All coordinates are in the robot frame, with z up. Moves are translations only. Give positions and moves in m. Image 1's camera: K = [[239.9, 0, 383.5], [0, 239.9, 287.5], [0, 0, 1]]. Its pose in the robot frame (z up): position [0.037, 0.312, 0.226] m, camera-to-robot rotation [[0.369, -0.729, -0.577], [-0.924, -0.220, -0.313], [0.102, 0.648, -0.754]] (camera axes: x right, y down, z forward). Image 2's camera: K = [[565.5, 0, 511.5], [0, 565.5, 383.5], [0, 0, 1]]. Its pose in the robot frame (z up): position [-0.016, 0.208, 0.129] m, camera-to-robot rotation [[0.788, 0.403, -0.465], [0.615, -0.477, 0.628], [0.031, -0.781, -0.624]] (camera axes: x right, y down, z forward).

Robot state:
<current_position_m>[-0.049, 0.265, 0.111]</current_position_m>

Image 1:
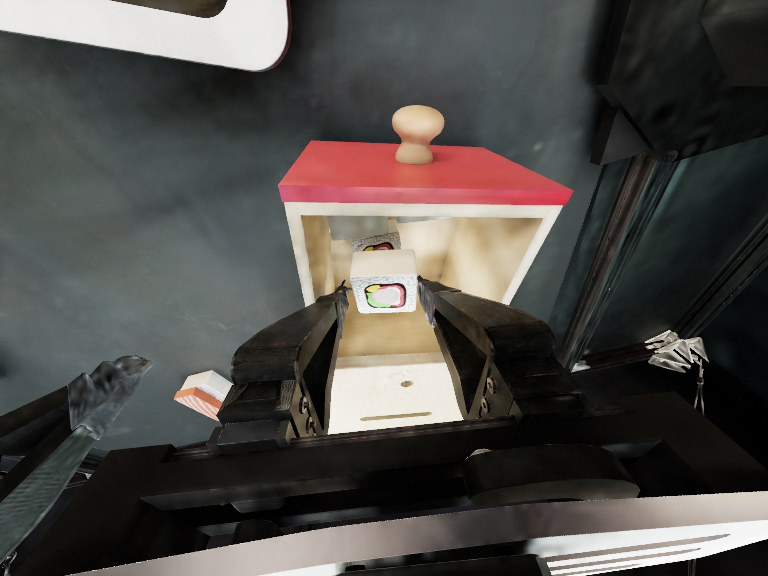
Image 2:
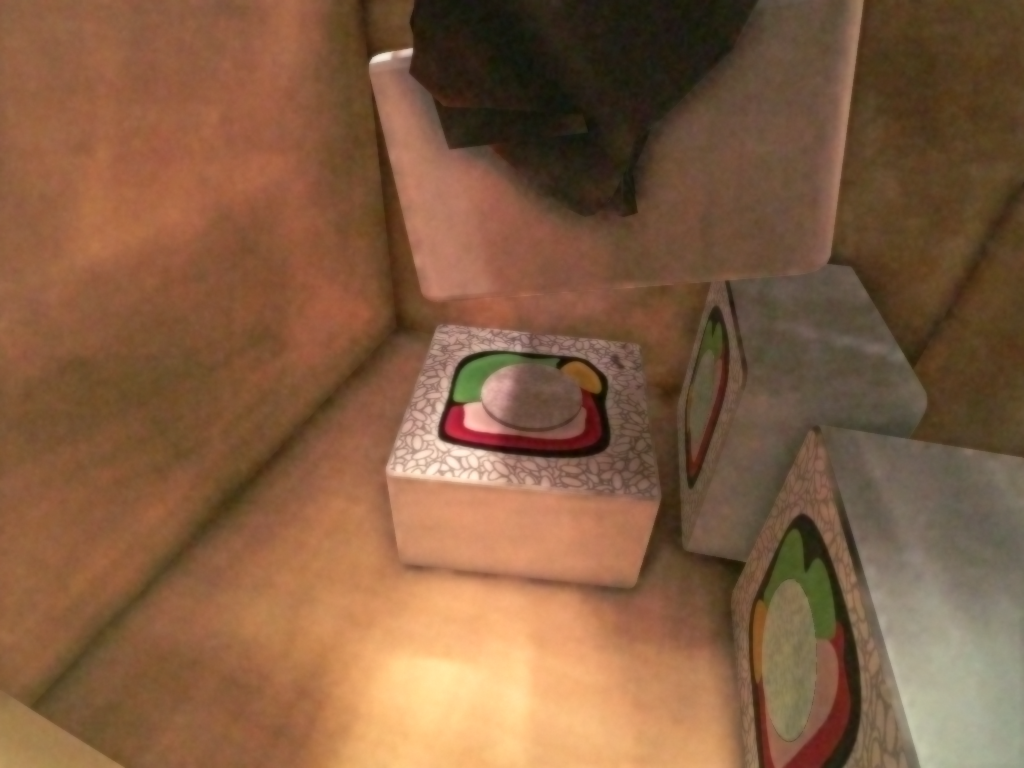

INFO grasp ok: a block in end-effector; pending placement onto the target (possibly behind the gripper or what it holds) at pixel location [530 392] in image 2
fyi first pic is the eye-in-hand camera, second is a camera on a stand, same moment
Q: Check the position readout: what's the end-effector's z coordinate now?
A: 0.111 m

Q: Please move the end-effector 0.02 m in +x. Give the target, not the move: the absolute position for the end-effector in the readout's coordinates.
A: [-0.029, 0.265, 0.111]
